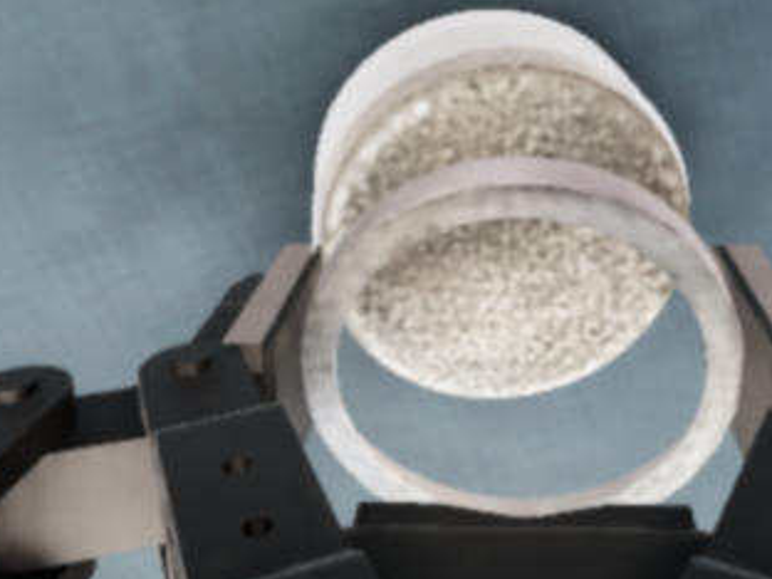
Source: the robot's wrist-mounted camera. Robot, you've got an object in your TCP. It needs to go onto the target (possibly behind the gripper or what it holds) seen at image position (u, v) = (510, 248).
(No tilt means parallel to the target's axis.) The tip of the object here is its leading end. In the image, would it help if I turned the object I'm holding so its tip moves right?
No
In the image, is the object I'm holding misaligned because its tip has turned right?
Yes
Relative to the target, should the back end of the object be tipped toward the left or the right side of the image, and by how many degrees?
Toward the right side, 10 degrees
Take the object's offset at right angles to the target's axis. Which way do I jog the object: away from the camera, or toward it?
toward
